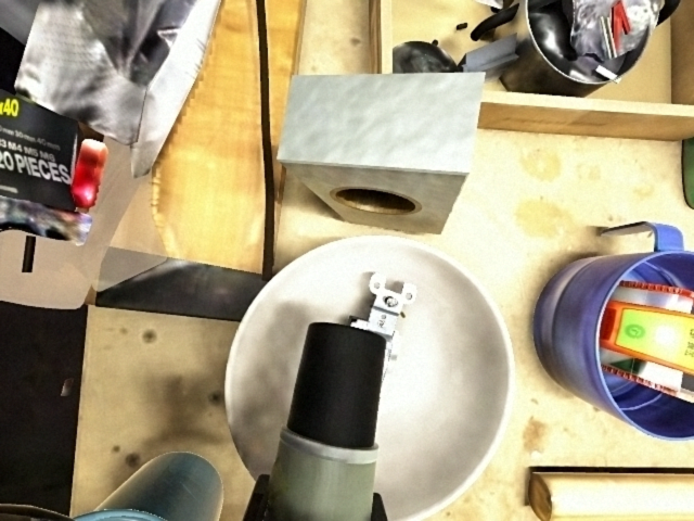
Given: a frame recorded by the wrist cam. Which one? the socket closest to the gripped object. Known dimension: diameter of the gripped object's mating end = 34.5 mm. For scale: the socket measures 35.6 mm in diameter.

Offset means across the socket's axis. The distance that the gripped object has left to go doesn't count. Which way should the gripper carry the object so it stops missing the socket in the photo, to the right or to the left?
It should carry it to the right.

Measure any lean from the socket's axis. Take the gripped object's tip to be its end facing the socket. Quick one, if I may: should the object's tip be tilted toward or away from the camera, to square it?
Toward
